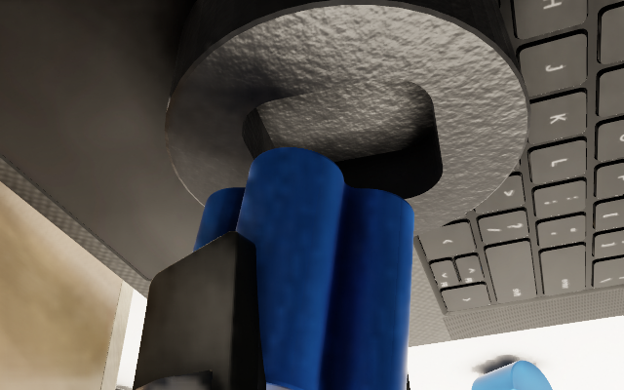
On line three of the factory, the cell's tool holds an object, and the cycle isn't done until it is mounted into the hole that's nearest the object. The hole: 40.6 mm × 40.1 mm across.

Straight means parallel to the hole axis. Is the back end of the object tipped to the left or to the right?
left
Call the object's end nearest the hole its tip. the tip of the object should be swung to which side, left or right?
left
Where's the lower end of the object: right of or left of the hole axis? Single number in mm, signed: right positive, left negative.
-8.7
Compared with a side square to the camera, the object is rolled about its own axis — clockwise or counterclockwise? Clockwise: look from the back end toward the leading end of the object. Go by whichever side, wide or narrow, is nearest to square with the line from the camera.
clockwise
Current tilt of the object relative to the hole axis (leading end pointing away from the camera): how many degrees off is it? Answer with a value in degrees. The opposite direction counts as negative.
-3.8
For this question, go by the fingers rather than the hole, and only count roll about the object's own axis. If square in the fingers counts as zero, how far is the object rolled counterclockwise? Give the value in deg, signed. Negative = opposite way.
14.2
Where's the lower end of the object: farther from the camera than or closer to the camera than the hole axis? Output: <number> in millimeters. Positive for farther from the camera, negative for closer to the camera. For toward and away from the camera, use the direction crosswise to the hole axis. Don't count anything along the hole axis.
-1.3
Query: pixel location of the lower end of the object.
(307, 211)
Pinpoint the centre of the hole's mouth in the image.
(346, 154)
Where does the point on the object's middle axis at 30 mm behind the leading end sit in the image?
(285, 354)
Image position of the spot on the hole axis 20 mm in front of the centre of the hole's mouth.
(351, 229)
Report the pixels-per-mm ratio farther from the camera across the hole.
3.0
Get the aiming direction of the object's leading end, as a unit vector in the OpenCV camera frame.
[0.12, -0.83, 0.54]
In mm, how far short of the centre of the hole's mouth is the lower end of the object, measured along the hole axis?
16.0 mm
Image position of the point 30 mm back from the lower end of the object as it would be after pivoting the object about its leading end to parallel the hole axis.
(309, 351)
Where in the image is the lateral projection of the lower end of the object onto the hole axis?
(350, 213)
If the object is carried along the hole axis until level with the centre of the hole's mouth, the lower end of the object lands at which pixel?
(306, 152)
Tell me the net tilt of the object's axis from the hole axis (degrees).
9.0°
